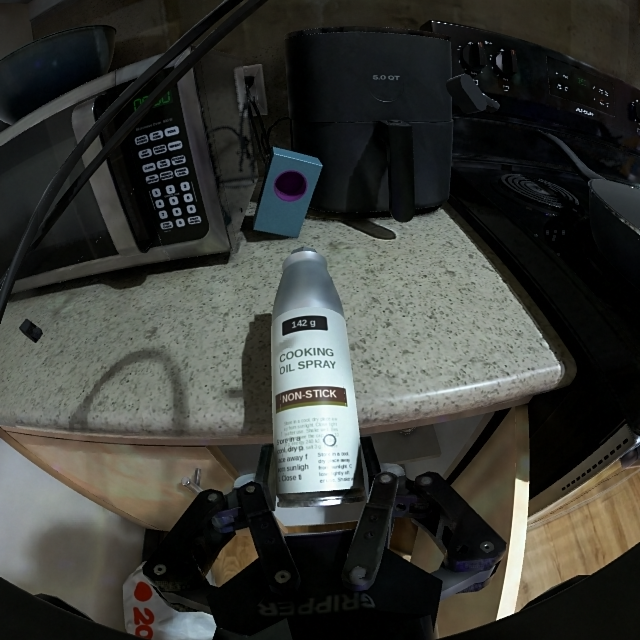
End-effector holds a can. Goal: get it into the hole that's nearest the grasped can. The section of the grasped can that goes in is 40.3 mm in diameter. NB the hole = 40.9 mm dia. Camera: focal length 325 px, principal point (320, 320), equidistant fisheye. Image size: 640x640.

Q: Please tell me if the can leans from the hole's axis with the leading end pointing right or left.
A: Right
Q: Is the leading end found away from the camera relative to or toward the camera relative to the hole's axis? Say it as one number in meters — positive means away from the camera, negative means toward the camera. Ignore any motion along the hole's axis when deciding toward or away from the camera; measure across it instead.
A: -0.0025
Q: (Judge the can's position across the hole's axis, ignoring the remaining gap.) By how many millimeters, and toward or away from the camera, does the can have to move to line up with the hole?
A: 2.5 mm away from the camera.
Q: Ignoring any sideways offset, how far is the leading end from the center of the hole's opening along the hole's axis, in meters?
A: Unclear from this far: roughly 0.1710 to 0.2160 m. A closer look would settle it.
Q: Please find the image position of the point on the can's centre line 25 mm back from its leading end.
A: (305, 280)
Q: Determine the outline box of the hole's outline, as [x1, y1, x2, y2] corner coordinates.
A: [275, 171, 306, 200]
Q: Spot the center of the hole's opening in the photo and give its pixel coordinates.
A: (290, 186)
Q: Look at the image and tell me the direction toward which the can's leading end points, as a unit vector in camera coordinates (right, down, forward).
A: [-0.08, -0.85, 0.52]
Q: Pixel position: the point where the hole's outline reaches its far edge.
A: (294, 199)
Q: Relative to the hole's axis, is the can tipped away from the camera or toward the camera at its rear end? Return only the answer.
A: Away
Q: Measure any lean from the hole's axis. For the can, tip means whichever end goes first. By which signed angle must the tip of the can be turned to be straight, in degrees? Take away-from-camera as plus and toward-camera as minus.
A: +15°
